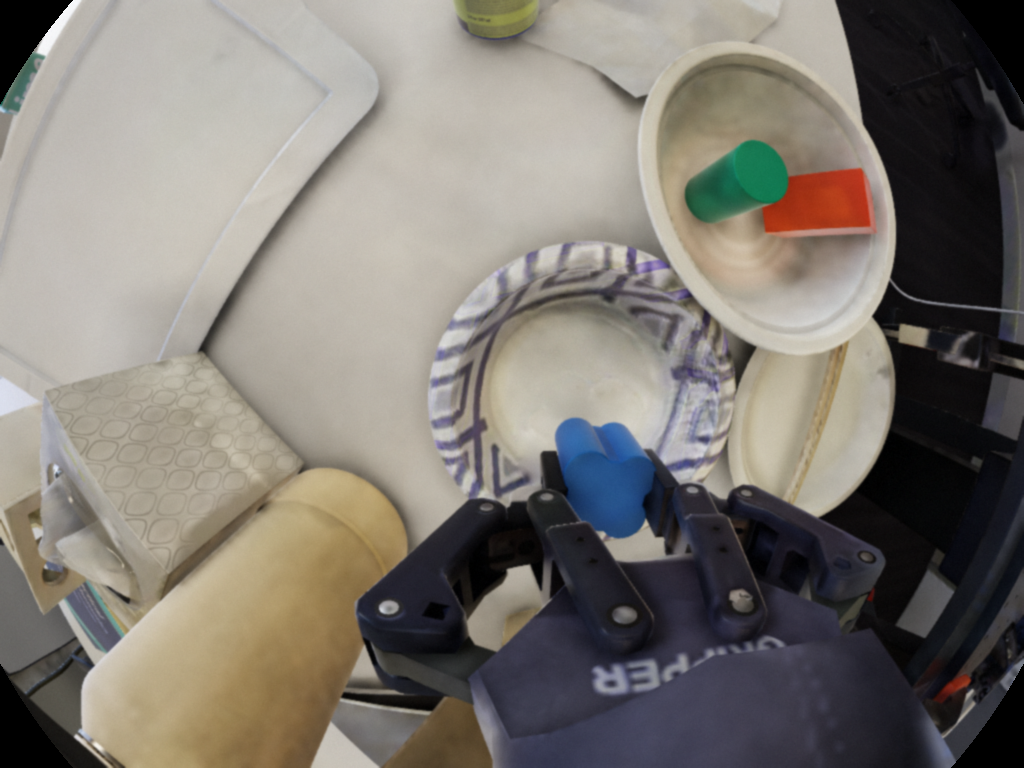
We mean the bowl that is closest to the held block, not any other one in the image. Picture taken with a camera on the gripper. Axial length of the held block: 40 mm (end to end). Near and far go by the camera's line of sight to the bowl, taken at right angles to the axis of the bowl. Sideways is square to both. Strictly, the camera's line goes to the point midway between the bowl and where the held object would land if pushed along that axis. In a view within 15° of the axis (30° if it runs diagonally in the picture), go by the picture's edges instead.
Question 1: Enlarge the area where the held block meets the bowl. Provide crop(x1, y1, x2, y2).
crop(340, 160, 930, 750)
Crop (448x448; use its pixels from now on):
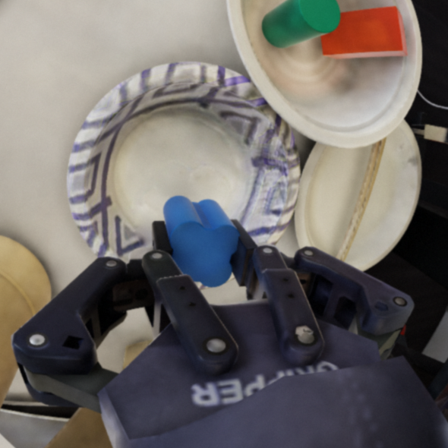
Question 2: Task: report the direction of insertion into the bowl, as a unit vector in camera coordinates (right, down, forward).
[0.04, -0.21, 0.98]
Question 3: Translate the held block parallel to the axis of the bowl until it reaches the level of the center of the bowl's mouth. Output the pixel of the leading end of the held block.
(189, 224)
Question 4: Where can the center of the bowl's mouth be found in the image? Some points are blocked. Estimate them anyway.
(191, 190)
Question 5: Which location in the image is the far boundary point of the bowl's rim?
(226, 272)
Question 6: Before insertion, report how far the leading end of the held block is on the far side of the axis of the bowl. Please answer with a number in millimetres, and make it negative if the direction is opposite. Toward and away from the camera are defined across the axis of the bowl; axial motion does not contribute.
+19.0
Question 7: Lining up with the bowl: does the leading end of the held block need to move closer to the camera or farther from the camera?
Closer
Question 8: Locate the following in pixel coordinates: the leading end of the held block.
(190, 225)
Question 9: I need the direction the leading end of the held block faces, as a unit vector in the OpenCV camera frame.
[0.02, -0.22, 0.98]
